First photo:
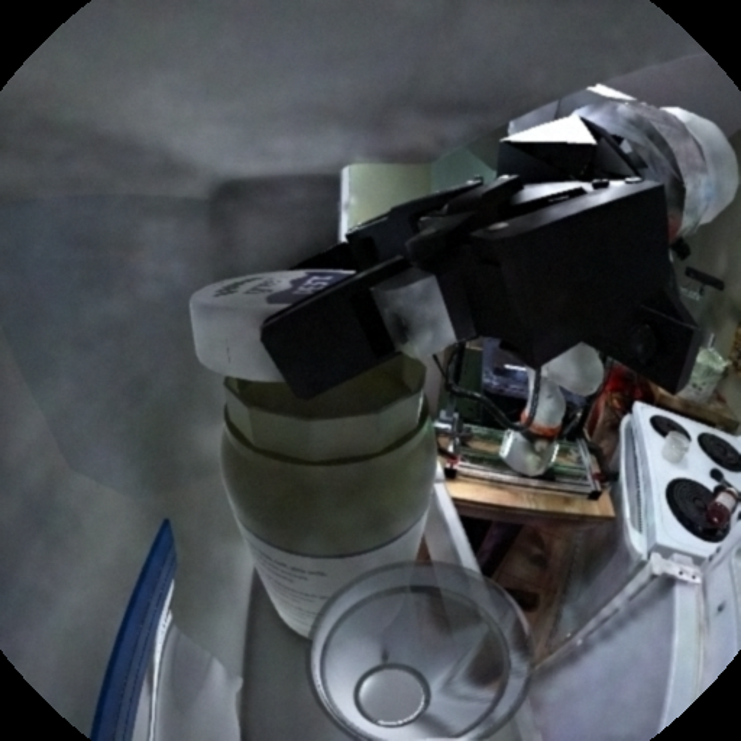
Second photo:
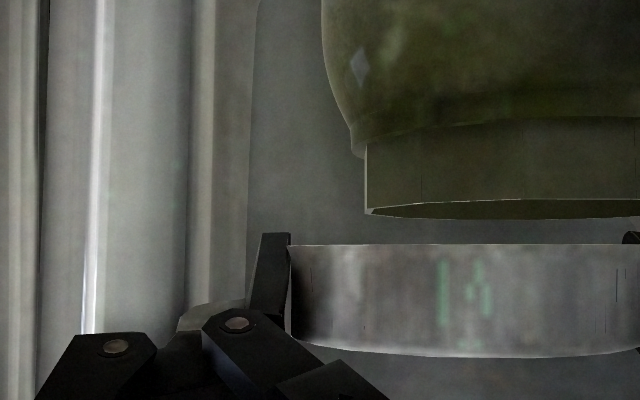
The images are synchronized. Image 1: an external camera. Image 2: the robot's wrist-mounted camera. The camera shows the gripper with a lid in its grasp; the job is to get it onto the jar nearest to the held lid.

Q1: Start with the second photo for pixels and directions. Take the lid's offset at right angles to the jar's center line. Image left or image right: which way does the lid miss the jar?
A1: Image left
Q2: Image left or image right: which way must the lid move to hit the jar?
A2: Image right
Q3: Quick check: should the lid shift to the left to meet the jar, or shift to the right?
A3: It should shift to the right.
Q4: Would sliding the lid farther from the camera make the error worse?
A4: Yes
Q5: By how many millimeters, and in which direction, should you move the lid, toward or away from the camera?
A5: 4.2 mm toward the camera
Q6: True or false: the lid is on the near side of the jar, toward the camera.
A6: False
